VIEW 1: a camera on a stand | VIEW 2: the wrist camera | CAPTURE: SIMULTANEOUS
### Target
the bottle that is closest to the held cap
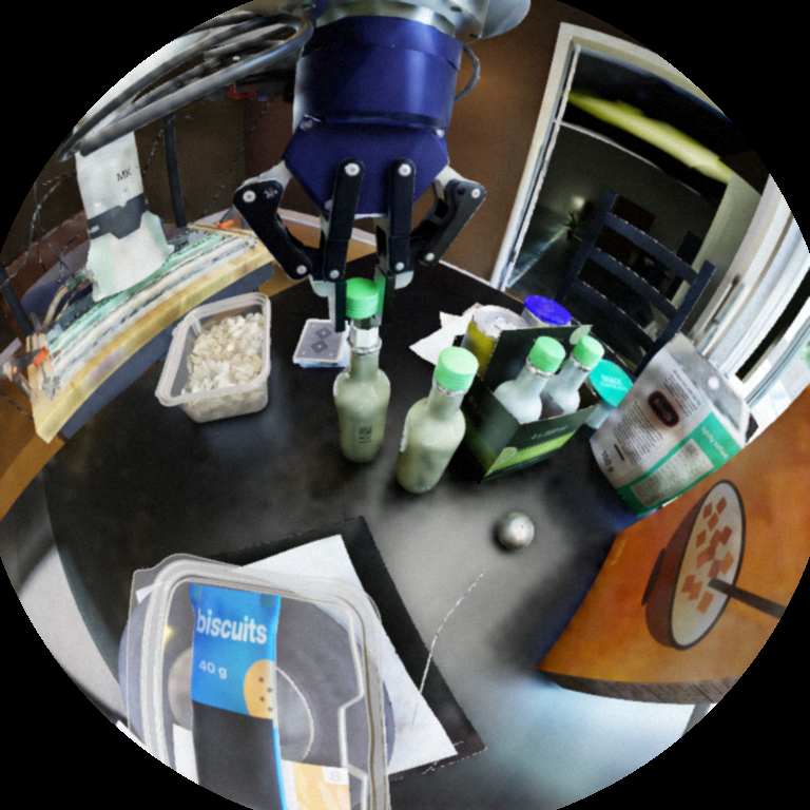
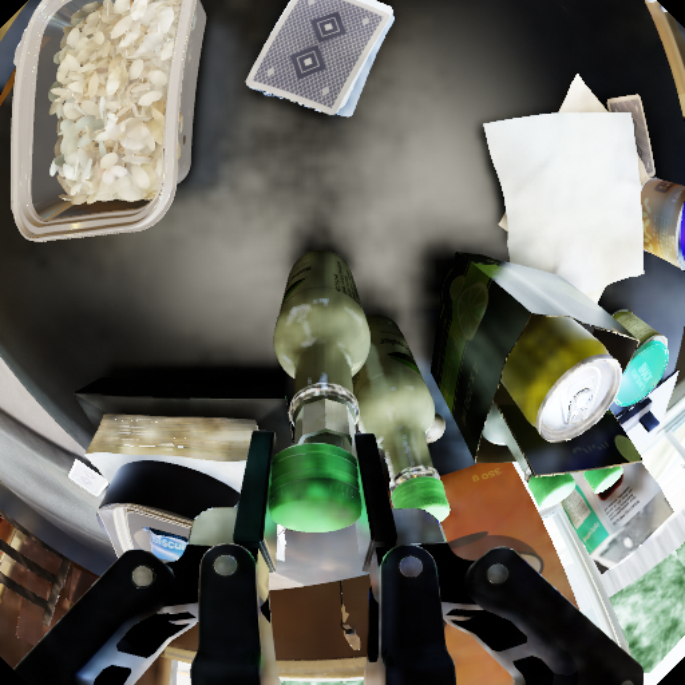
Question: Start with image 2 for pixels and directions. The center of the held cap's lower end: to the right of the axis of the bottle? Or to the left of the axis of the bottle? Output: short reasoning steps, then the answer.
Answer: Leading end at (314, 464), bottle at (326, 450)
Gap along the axis ≈ 9.4 mm
Pushed straight on, it lands at (314, 441)
Its miss has a component of 11.9 px to the left
Scale that way ≈ 3.15 px/mm
Offset = 11.9 / 3.15 = 3.8 mm
Final answer: left
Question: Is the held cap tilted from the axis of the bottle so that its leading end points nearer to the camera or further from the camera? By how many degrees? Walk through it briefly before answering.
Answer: If it were straight, the held cap would be seen about 53° from end-on
It's seen about 58° from end-on
Its back end leans 58 - 53 = 5° further from the camera, so its leading end points nearer to the camera
Final answer: nearer, 5°
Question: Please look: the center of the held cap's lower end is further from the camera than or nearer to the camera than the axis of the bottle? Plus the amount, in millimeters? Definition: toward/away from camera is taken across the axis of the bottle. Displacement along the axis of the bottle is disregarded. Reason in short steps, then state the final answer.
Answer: Image 2: leading end at (314, 464), bottle at (326, 450)
Image 1: leading end at (357, 308), bottle at (364, 322)
Let g be the gap along the axis, d the offset away from image 2's camera, and s the offset to the right in image 2
s ≈ -3.8 mm
In image 2 it looks 4.2 mm out along the axis: 0.77 g + 0.64 d + 0.01 s = 4.2
In image 1 it looks 9.5 mm out along the axis: 0.81 g - 0.56 d + 0.19 s = 9.5
Solving: g = 9.4 mm, d = -4.7 mm
Final answer: nearer, 4.7 mm
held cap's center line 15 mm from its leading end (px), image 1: (359, 289)
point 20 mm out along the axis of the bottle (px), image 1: (366, 297)
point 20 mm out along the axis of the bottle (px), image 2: (328, 503)
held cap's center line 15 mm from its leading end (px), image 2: (314, 511)
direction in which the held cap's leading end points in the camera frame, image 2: [-0.06, -0.59, 0.81]
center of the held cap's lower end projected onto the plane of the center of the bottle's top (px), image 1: (357, 319)
